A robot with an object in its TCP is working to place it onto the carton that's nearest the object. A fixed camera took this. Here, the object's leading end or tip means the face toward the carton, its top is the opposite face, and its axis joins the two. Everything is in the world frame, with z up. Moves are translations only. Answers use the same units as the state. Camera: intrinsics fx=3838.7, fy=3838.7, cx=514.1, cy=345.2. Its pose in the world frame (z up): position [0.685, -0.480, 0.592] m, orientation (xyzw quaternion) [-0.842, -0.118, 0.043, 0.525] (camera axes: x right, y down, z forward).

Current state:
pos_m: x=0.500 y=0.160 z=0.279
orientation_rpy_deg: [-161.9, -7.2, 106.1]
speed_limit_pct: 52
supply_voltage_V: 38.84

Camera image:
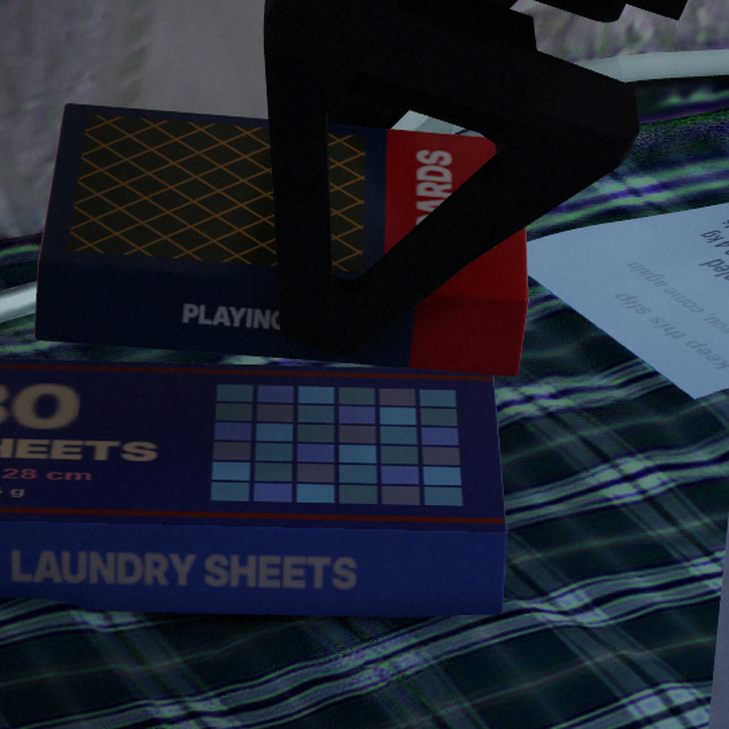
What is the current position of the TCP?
x=0.500 y=0.160 z=0.279
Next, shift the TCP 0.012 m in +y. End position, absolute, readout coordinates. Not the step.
x=0.500 y=0.172 z=0.279
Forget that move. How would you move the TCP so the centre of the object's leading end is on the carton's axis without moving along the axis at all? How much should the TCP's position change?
x=-0.010 y=-0.017 z=0.000
